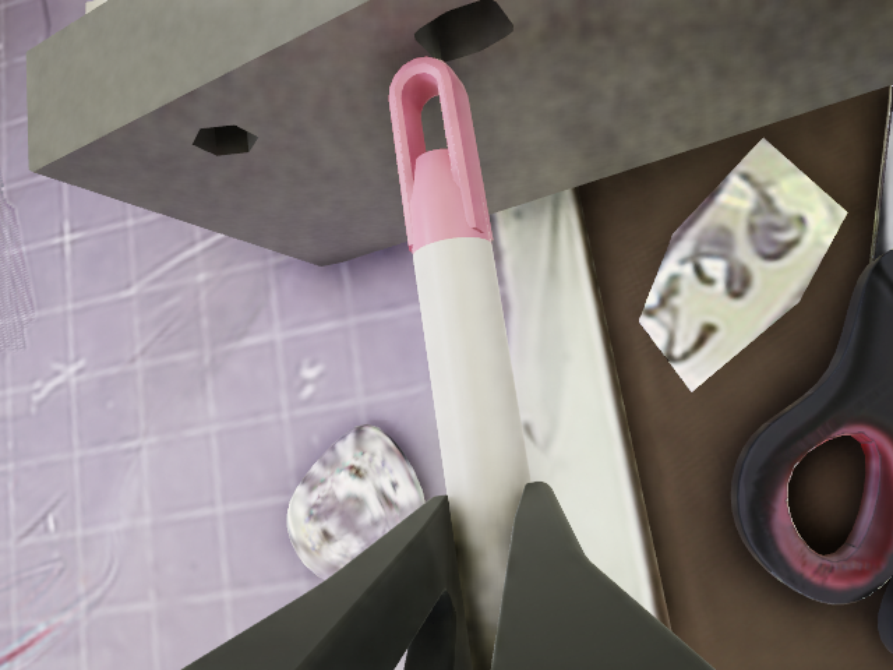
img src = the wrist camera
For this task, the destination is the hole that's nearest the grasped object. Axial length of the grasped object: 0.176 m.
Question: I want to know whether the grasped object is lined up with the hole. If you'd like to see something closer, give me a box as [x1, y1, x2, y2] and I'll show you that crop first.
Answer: [190, 0, 670, 480]
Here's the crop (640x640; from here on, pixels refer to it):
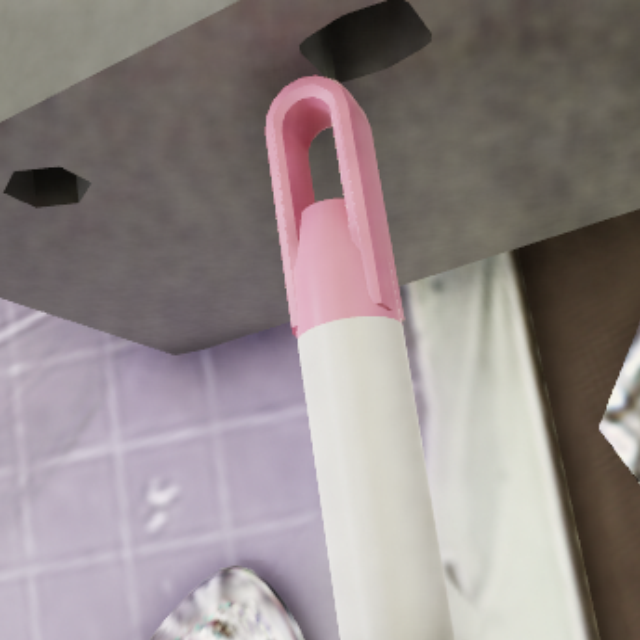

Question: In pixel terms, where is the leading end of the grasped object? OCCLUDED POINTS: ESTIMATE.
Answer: (312, 90)

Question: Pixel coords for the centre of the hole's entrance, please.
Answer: (366, 43)

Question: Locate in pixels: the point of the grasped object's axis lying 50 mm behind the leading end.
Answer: (371, 472)

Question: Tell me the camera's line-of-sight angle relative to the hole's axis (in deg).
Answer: 55 degrees

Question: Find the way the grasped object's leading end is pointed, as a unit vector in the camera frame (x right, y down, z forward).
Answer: [-0.15, -0.97, 0.20]

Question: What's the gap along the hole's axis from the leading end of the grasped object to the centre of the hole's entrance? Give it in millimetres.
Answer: 3.2 mm

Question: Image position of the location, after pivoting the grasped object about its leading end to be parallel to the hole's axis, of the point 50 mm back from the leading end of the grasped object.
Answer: (370, 472)

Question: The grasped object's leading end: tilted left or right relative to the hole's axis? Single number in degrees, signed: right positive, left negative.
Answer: 0

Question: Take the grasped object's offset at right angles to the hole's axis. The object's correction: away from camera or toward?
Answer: Toward the camera.
